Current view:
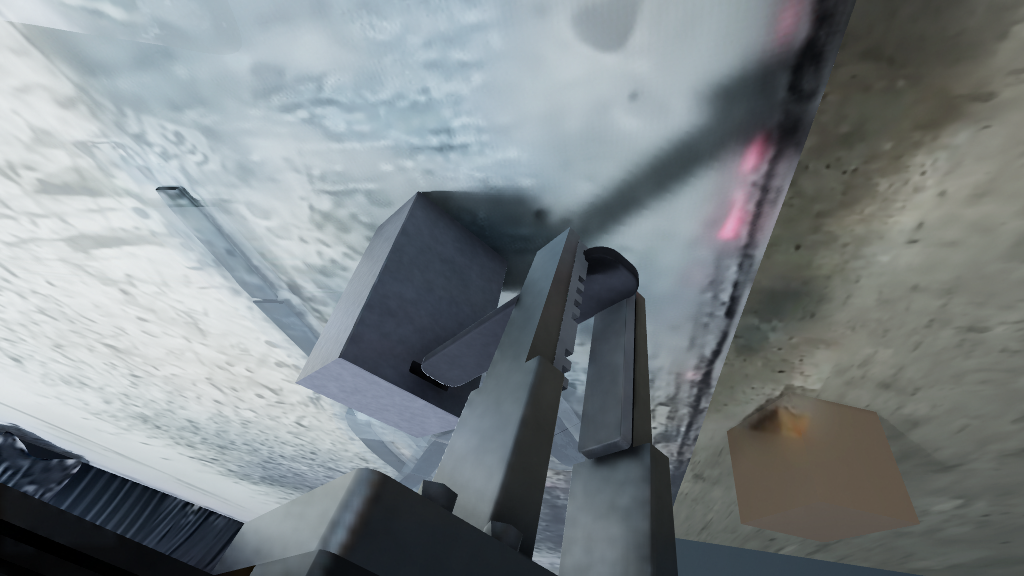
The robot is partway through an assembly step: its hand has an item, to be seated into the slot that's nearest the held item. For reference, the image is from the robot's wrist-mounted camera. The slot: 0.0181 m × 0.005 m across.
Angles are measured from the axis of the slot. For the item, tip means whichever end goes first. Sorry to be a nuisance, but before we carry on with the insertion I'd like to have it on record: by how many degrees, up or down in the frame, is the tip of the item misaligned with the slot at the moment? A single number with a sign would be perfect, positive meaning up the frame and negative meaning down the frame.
-5°
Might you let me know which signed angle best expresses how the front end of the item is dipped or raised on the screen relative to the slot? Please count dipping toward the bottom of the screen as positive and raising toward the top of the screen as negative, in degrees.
+5°
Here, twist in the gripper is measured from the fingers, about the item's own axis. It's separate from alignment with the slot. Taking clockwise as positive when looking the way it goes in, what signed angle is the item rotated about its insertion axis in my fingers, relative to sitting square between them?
-5°
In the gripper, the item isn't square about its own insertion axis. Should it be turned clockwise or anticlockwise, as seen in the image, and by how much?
clockwise, 5°
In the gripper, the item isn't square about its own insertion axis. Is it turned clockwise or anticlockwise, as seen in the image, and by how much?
anticlockwise, 5°
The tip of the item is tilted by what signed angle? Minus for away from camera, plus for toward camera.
-2°
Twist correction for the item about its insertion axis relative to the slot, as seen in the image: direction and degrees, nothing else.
counterclockwise 4°
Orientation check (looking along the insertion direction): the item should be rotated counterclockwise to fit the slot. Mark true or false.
True
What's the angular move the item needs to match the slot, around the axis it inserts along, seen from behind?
4 degrees counterclockwise
